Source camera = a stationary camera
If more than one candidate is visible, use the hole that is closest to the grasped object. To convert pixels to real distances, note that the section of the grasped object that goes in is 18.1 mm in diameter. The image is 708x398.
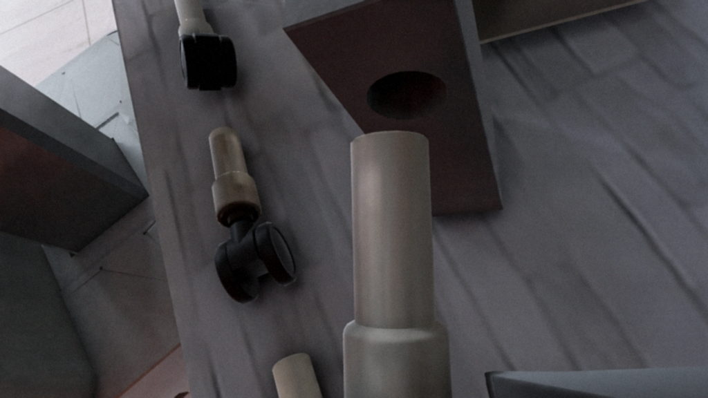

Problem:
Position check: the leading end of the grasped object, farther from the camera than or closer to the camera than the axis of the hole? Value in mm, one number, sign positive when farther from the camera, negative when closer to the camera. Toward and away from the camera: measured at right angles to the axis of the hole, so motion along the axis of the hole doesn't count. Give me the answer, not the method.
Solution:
-11.6
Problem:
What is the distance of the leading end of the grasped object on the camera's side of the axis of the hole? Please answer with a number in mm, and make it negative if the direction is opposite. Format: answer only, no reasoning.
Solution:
11.6
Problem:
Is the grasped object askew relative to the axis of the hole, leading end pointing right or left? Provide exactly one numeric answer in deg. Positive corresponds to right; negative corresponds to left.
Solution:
-1
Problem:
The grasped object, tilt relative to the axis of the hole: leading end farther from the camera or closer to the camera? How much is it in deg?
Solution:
closer, 15 degrees
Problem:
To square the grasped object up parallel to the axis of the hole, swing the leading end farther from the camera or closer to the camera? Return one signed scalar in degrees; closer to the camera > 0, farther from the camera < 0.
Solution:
-15
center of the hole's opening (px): [406, 97]
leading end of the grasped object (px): [388, 140]
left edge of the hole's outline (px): [366, 99]
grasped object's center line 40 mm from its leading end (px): [395, 342]
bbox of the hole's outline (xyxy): [366, 70, 448, 119]
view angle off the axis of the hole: 55 degrees
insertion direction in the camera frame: [0.02, -0.93, 0.36]
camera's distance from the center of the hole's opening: 10.1 cm
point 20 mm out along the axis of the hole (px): [408, 171]
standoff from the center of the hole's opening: 18.4 mm
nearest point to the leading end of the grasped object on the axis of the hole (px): [408, 164]
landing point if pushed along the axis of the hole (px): [388, 67]
